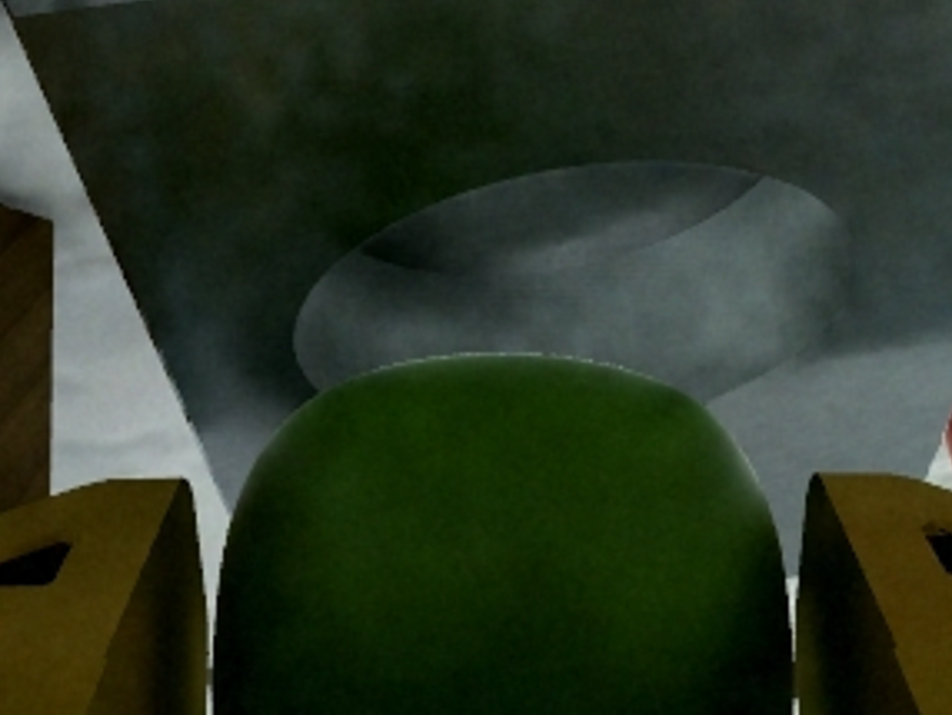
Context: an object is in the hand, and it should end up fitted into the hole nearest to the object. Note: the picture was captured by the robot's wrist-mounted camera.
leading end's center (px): [501, 449]
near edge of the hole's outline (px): [559, 168]
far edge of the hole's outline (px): [590, 432]
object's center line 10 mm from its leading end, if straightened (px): [528, 634]
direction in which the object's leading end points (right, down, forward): [0.00, -0.81, 0.58]
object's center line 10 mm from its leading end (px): [502, 636]
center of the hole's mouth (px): [577, 317]
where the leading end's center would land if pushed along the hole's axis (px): [484, 334]

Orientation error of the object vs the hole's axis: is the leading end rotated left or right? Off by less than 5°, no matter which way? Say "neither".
right

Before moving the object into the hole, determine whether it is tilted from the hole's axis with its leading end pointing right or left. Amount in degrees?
7.6° right
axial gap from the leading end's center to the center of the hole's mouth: 6.9 mm
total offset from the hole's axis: 5.2 mm
